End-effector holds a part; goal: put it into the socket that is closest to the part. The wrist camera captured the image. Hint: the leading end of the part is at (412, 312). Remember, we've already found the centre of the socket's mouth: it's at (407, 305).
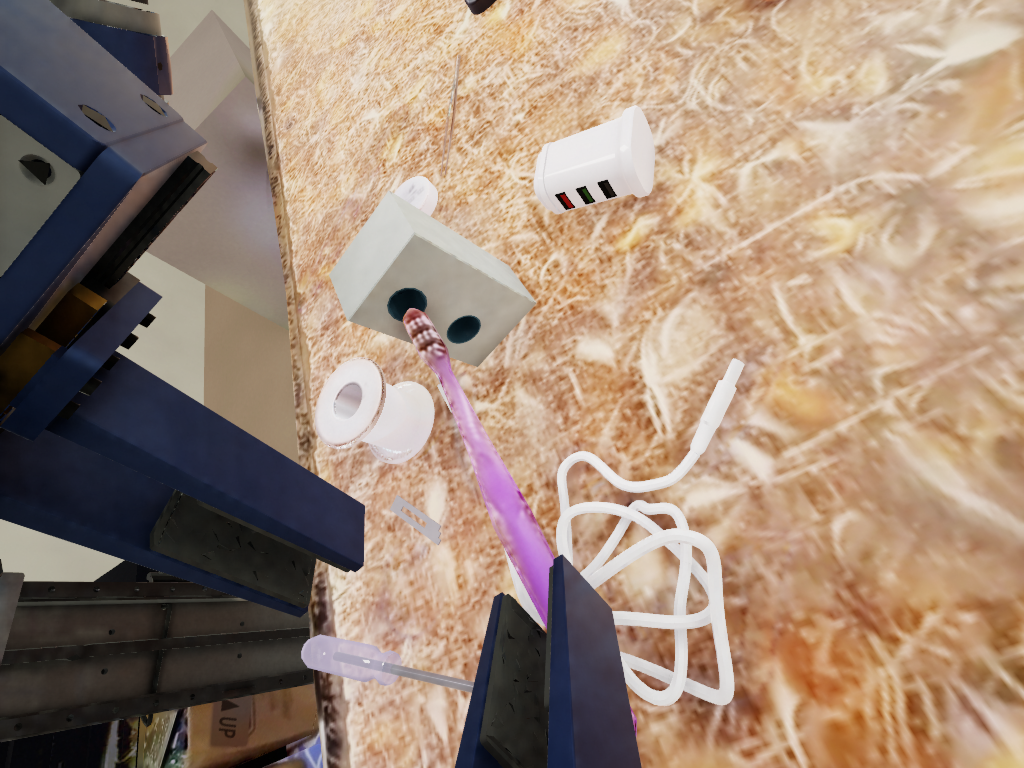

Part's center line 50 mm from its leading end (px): (453, 395)
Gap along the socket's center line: 3.1 mm
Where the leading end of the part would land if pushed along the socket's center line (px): (410, 308)
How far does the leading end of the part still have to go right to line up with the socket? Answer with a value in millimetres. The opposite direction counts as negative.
-0.6
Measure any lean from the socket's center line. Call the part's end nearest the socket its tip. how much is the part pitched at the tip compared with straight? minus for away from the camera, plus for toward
+6°
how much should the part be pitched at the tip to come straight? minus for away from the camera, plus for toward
-6°
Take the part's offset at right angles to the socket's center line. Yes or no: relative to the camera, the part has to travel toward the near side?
Yes
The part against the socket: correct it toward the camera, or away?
toward the camera
